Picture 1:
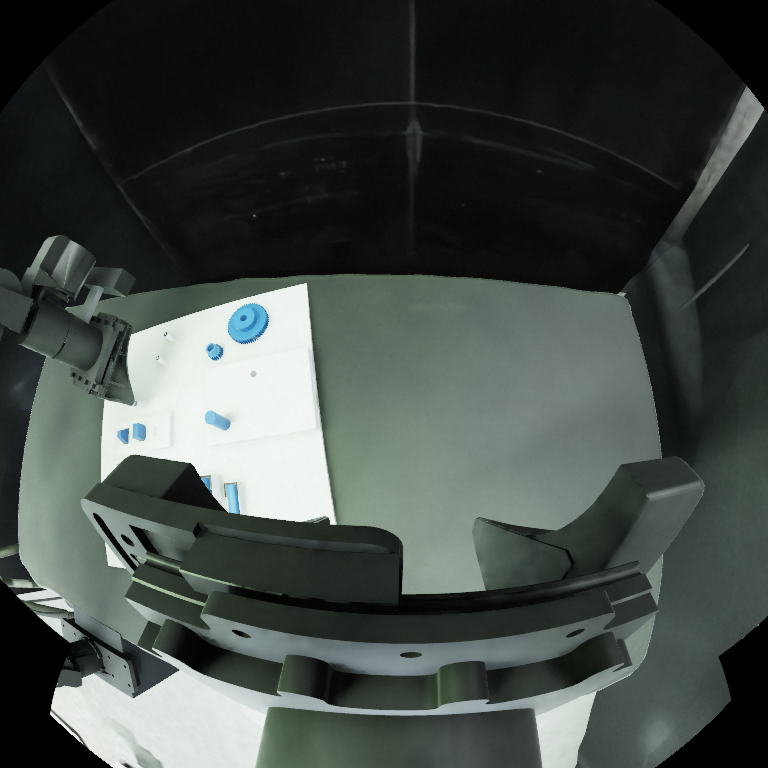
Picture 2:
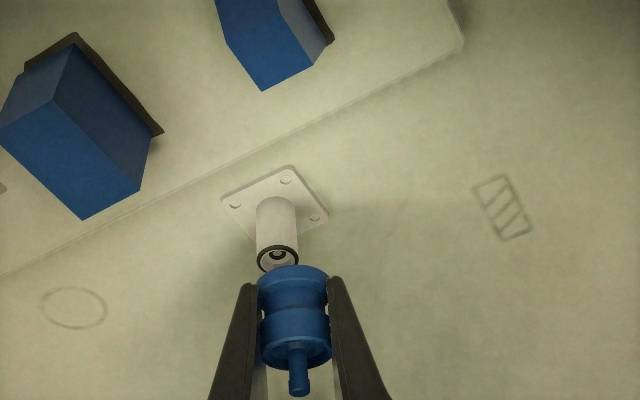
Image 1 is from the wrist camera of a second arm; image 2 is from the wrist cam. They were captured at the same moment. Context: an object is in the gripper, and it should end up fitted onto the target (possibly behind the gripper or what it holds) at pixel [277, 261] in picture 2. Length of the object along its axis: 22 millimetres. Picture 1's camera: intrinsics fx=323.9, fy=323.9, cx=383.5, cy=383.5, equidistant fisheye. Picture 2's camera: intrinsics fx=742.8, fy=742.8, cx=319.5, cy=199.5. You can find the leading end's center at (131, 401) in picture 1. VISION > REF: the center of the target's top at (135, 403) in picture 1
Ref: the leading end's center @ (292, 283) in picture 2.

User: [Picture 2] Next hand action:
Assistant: Swing the object's back end 11° toward the viewer, pivoting on its leading end. Shift the object 2.8 mm to the left. Then push it straight on.
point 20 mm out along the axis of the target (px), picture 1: (126, 399)
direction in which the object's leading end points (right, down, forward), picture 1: [-0.01, 0.50, 0.87]
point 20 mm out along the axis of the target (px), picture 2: (281, 342)
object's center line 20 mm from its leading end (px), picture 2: (299, 381)
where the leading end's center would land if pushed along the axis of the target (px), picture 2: (291, 259)
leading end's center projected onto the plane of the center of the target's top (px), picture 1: (134, 403)
